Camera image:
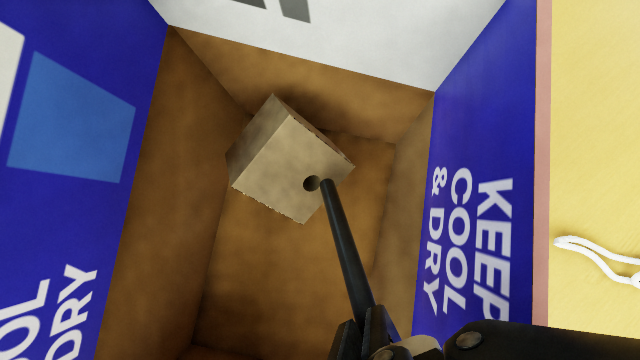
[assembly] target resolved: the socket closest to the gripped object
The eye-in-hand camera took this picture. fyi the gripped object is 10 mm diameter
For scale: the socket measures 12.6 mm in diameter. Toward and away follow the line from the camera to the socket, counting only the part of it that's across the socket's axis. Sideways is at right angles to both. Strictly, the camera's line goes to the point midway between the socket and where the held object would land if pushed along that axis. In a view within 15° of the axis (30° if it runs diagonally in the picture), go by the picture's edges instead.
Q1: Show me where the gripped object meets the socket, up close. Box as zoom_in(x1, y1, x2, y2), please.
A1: zoom_in(280, 140, 380, 240)
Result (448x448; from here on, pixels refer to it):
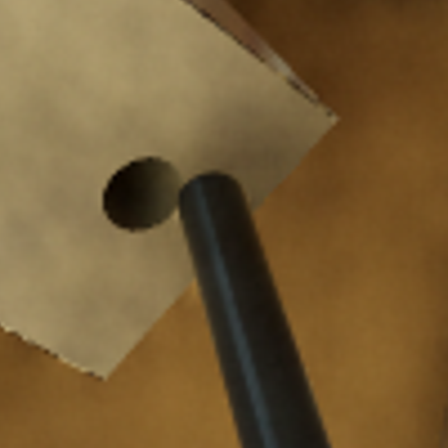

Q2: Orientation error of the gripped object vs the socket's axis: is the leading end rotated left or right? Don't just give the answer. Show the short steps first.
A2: Leading end at (208, 191)
30 mm back along its center line: (249, 329)
If it were straight, that would be at (292, 309)
The difference has a component of 46.3 px left
At about 7.97 px/mm, that's 46.3 / 7.97 = 5.8 mm
Its tail end leans asin(5.8 / 30) = 11° that way, so its leading end points right
Final answer: Right

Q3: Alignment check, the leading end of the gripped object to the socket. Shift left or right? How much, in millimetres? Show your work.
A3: Leading end at (208, 191), socket at (143, 194)
Gap along the axis ≈ 7.8 mm
Pushed straight in, it lands at (189, 165)
Its miss has a component of 54.4 px right
Scale that way ≈ 6.74 px/mm
Offset = 54.4 / 6.74 = 8.1 mm
Final answer: Left, 8.1 mm

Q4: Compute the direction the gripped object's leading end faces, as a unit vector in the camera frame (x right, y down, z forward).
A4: [-0.16, -0.57, 0.81]
